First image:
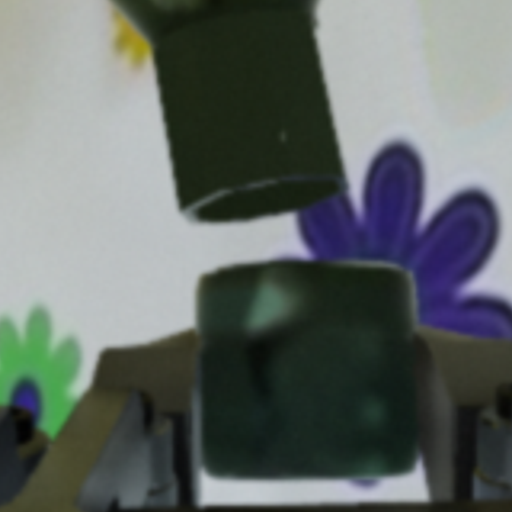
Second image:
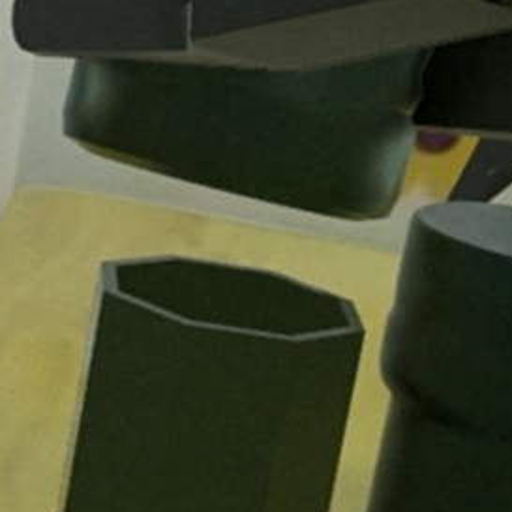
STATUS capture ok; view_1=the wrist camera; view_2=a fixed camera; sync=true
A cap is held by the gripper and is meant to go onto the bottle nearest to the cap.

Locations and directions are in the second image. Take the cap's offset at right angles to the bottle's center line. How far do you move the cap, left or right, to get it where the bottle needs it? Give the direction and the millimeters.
2.5 mm right

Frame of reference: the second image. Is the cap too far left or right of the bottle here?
left

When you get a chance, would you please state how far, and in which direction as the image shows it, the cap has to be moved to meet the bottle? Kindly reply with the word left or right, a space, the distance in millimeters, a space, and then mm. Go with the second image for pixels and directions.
right 2.5 mm

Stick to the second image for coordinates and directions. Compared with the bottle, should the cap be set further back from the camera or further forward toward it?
Further back

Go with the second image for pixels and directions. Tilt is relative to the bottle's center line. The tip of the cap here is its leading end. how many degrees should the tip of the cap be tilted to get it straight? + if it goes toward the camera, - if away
-10°

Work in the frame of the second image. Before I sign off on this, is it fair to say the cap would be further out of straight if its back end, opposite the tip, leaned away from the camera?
Yes

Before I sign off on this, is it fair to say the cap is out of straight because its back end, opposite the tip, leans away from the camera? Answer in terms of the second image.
Yes

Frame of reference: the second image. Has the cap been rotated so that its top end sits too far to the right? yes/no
yes

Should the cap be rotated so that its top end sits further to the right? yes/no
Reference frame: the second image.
no

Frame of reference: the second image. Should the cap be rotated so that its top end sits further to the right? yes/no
no
